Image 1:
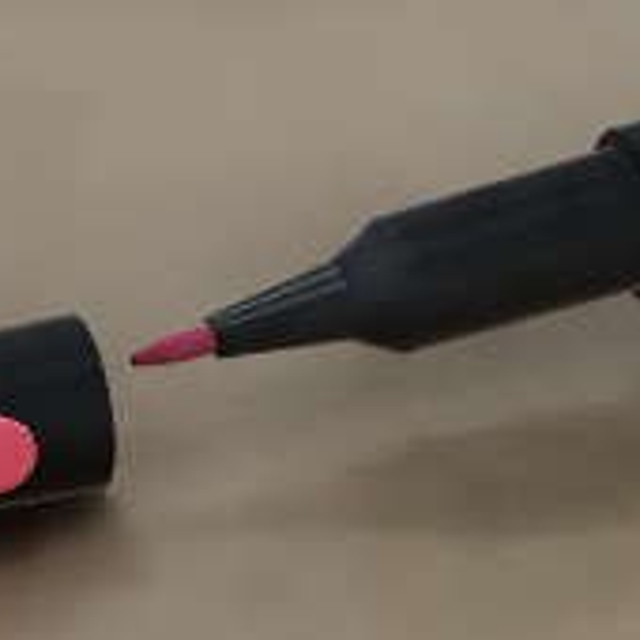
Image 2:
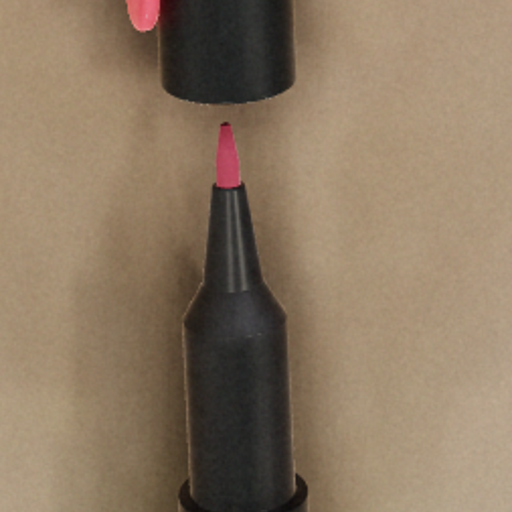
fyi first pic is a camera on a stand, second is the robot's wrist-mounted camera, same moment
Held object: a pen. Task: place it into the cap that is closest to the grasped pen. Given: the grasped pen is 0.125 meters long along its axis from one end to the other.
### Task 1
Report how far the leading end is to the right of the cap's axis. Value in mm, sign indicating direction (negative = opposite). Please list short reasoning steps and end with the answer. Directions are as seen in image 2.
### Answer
Leading end at (225, 121), cap at (228, 81)
Gap along the axis ≈ 2.4 mm
Pushed straight in, it lands at (224, 92)
Its miss has a component of 5.1 px left
Scale that way ≈ 12.81 px/mm
Offset = 5.1 / 12.81 = 0.4 mm
So: -0.4

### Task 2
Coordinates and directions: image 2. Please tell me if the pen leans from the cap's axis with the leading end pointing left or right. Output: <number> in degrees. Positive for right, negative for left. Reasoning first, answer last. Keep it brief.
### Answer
Leading end at (225, 121)
30 mm back along its center line: (242, 472)
If it were straight, that would be at (240, 454)
The difference has a component of 0.8 px right
At about 11.99 px/mm, that's 0.8 / 11.99 = 0.1 mm
Its tail end leans asin(0.1 / 30) = 0° that way
So: 0

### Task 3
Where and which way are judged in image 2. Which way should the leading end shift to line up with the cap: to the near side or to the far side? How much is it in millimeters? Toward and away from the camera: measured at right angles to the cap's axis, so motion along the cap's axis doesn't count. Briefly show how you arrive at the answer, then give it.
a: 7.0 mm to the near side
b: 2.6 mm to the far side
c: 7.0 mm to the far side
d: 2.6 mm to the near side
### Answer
Image 2: leading end at (225, 121), cap at (228, 81)
Image 1: leading end at (130, 361), cap at (89, 400)
Let g be the gap along the axis, d the offset away from image 2's camera, and s the offset to the right in image 2
s ≈ -0.4 mm
In image 2 it looks 3.1 mm out along the axis: 0.94 g - 0.34 d = 3.1
In image 1 it looks -1.8 mm across the axis (down is positive): 0.79 d - 0.61 s = -1.8
Solving: g = 2.4 mm, d = -2.6 mm
So: b

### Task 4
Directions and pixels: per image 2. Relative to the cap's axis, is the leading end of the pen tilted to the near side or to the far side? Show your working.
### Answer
Leading end at (225, 121)
30 mm back along its center line: (242, 472)
If it were straight, that would be at (240, 454)
The difference has a component of 19.9 px to the near side
At about 6.51 px/mm, that's 19.9 / 6.51 = 3.1 mm
Its tail end leans asin(3.1 / 30) = 6° that way, so its leading end points to the far side
So: Far side
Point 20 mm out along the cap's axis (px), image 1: (402, 337)
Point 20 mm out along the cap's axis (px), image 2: (238, 308)
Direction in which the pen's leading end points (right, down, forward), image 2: [-0.05, -0.96, -0.28]
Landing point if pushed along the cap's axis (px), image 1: (91, 369)

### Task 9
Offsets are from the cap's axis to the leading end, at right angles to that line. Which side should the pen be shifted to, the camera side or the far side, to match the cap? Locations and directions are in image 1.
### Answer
The far side, 1.9 mm.

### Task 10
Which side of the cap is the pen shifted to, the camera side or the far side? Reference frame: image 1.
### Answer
The camera side, 1.9 mm.
